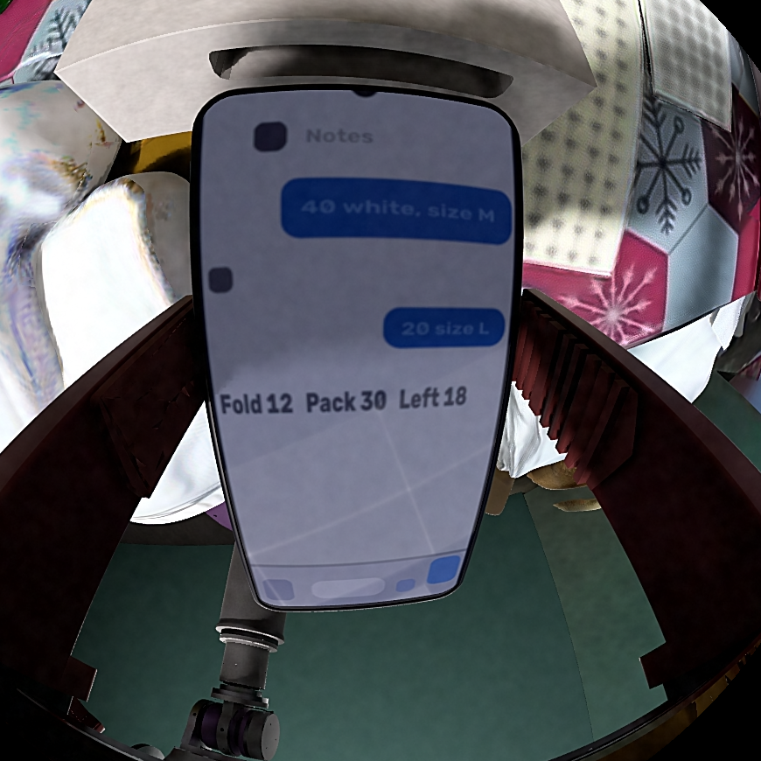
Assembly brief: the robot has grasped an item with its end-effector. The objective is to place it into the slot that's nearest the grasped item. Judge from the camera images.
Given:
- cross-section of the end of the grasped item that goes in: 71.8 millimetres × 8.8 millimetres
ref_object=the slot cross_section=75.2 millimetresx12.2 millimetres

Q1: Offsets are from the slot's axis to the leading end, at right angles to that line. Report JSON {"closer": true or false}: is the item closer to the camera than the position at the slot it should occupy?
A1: {"closer": true}
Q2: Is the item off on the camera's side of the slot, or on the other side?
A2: the camera's side
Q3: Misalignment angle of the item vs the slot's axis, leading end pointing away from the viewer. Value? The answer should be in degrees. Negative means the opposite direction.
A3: -11.3
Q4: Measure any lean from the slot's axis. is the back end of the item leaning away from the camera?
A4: yes
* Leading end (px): x=363, y=89
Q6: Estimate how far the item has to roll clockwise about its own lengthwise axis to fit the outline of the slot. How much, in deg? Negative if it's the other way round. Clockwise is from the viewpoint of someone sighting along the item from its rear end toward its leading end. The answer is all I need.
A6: 0.3
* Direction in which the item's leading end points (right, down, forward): [0.00, -0.96, -0.28]
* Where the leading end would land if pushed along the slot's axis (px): x=363, y=50
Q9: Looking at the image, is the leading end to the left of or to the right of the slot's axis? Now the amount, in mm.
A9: 0.6 mm left
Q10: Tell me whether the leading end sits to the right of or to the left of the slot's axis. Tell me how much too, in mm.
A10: 0.6 mm left
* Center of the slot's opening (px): x=365, y=63
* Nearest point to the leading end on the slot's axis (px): x=366, y=101
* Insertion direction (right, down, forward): [0.01, -1.00, -0.09]
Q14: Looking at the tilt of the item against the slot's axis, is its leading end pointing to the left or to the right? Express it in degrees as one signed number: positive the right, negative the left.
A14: 0.0
